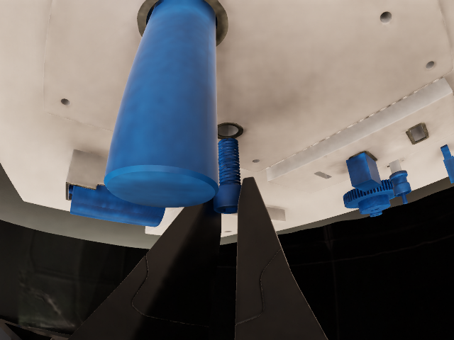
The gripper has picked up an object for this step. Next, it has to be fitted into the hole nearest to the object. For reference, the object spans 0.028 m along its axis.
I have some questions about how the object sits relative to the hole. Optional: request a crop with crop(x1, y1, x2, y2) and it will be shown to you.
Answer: crop(150, 90, 280, 220)
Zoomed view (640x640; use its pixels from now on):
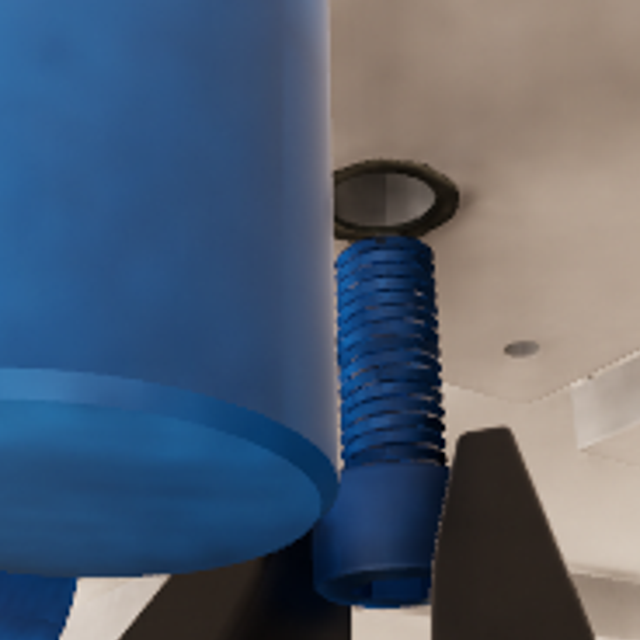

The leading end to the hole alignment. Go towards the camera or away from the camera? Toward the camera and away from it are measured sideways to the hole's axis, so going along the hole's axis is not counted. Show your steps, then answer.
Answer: Leading end at [384, 258], hole at [380, 204]
Gap along the axis ≈ 2.3 mm
Pushed straight in, it lands at [383, 234]
Its miss has a component of 30.3 px away from the camera
Scale that way ≈ 6.54 px/mm
Offset = 30.3 / 6.54 = 4.6 mm
Answer: Towards
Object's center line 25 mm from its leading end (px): [397, 551]
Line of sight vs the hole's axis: 57°
